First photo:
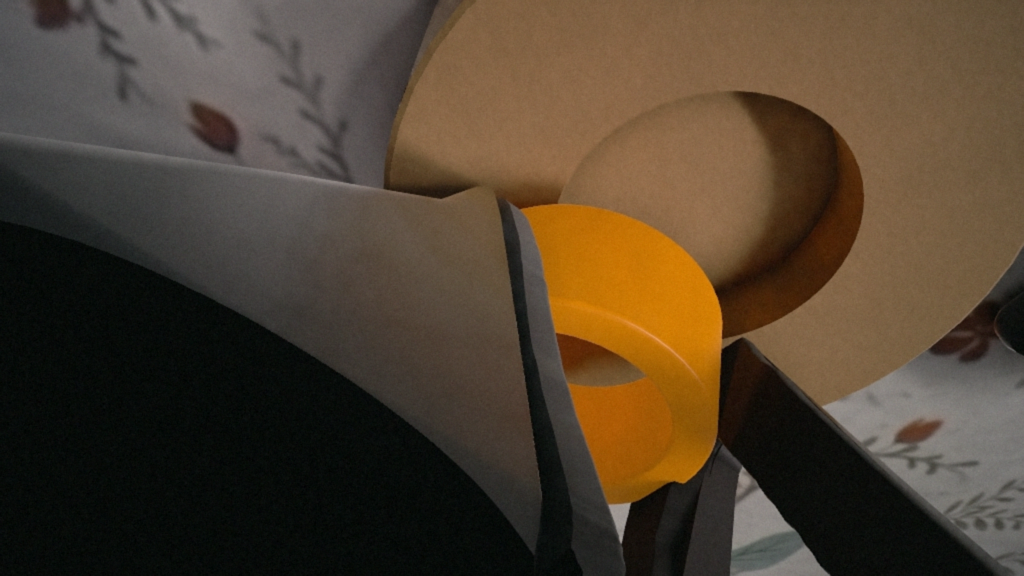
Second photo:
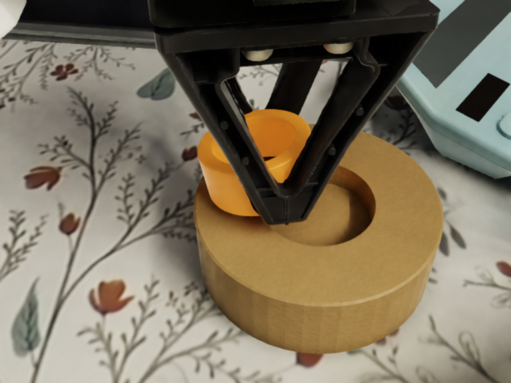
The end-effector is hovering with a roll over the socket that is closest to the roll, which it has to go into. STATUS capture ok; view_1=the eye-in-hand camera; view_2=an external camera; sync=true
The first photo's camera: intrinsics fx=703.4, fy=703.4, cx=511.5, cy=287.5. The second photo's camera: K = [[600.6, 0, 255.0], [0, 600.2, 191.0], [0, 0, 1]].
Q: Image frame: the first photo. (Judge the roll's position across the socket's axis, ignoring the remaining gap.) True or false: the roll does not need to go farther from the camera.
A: True
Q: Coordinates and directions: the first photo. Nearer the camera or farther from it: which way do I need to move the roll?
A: Nearer the camera.
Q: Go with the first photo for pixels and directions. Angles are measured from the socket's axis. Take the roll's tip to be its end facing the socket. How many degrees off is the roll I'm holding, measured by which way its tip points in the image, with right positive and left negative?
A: 12°
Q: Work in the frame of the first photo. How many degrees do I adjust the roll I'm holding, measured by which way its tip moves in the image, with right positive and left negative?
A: -12°
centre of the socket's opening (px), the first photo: [703, 233]
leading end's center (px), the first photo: [578, 317]
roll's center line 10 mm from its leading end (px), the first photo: [565, 369]
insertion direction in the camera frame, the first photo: [0.03, -0.64, 0.77]
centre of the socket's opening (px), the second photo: [317, 201]
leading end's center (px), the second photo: [262, 180]
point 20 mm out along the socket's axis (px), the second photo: [320, 159]
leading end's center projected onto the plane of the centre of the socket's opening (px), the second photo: [262, 191]
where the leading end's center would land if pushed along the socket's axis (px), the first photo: [577, 292]
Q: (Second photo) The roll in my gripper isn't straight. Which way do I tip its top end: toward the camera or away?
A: Toward the camera.
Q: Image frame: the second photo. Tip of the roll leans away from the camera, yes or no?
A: No
